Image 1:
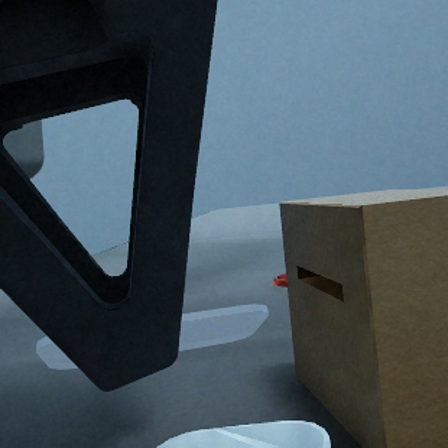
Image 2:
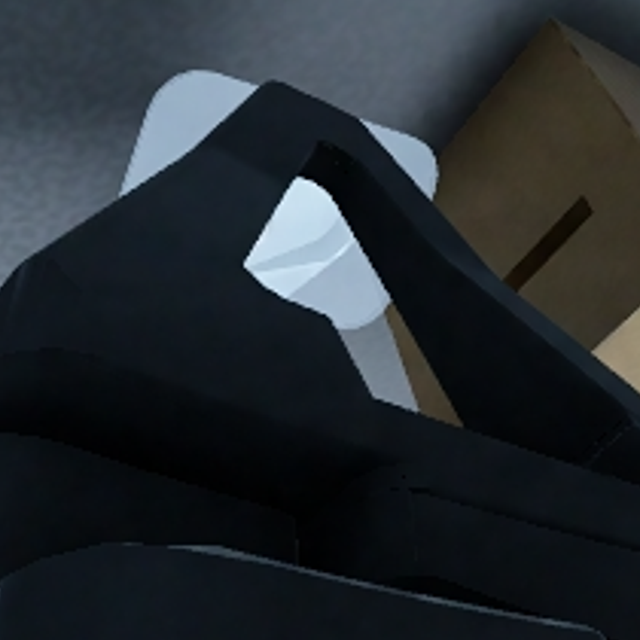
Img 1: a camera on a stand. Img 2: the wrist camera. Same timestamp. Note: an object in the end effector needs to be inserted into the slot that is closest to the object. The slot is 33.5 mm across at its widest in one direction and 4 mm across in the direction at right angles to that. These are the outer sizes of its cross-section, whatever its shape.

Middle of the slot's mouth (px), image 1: (317, 281)
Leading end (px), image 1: (260, 321)
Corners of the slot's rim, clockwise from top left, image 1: (296, 265), (342, 284), (343, 302), (298, 279)
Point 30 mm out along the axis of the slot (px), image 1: (199, 300)
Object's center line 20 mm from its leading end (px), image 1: (174, 335)
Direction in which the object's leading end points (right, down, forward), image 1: [0.95, -0.06, 0.31]
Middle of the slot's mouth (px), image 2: (519, 275)
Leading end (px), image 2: (411, 243)
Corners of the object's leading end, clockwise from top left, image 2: (438, 165), (443, 167), (383, 319), (378, 315)
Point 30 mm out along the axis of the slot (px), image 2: (372, 232)
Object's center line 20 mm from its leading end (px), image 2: (303, 215)
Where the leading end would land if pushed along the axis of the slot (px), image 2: (488, 265)
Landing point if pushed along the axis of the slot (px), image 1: (326, 309)
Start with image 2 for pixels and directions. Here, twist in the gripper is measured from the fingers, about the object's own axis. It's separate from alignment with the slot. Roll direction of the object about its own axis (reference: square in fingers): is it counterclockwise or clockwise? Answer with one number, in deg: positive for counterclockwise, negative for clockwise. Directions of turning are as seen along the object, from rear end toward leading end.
27
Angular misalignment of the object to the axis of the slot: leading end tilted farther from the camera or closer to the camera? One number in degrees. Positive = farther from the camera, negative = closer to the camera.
0
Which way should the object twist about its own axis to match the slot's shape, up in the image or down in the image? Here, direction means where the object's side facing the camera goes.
Down
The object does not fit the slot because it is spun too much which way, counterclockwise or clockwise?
counterclockwise
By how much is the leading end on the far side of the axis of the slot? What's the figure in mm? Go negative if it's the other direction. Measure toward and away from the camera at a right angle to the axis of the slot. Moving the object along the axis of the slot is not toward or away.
8
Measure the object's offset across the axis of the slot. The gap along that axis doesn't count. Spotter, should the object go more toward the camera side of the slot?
Yes
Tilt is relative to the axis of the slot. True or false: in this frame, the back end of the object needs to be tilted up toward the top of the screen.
True
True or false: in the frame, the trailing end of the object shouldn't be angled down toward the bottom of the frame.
True
